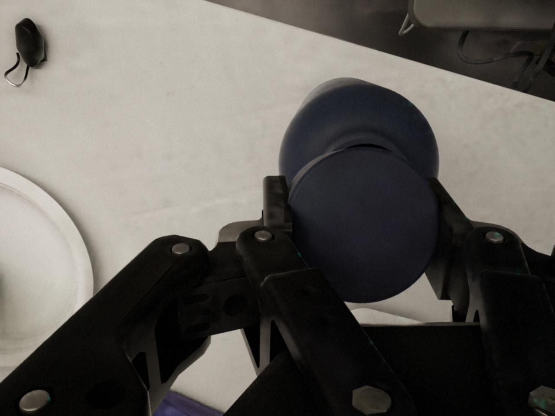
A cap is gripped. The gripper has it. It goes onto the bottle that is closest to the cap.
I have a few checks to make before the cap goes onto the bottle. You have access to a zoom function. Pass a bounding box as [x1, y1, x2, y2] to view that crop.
[240, 130, 470, 360]
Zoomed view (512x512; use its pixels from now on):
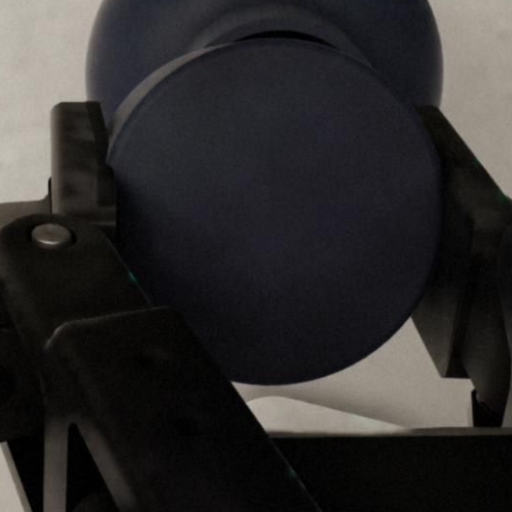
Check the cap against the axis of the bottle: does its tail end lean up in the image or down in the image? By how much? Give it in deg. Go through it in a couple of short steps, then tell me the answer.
Leading end at (239, 192)
20 mm back along its center line: (263, 207)
If it were straight, that would be at (245, 233)
The difference has a component of 25.4 px up in the image
At about 7.57 px/mm, that's 25.4 / 7.57 = 3.4 mm
Its tail end leans asin(3.4 / 20) = 10° that way, so its leading end points down in the image
So: up, 10 degrees
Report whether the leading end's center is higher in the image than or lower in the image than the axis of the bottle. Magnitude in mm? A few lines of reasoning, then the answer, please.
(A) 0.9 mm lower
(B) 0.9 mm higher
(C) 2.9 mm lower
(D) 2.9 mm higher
Leading end at (239, 192), bottle at (277, 127)
Gap along the axis ≈ 31.9 mm
Pushed straight on, it lands at (231, 143)
Its miss has a component of 16.9 px down in the image
Scale that way ≈ 5.84 px/mm
Offset = 16.9 / 5.84 = 2.9 mm
So: C
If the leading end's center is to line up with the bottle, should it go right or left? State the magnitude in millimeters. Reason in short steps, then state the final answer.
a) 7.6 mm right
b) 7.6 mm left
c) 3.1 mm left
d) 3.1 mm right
Leading end at (239, 192), bottle at (277, 127)
Gap along the axis ≈ 31.9 mm
Pushed straight on, it lands at (231, 143)
Its miss has a component of 45.7 px left
Scale that way ≈ 6.04 px/mm
Offset = 45.7 / 6.04 = 7.6 mm
So: a
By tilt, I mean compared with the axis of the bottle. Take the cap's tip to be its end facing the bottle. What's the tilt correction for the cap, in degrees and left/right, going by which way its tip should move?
6° right
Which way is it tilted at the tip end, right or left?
left
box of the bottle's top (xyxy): [167, 16, 390, 232]
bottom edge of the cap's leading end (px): (238, 338)
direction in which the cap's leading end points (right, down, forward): [-0.03, -0.08, 1.00]
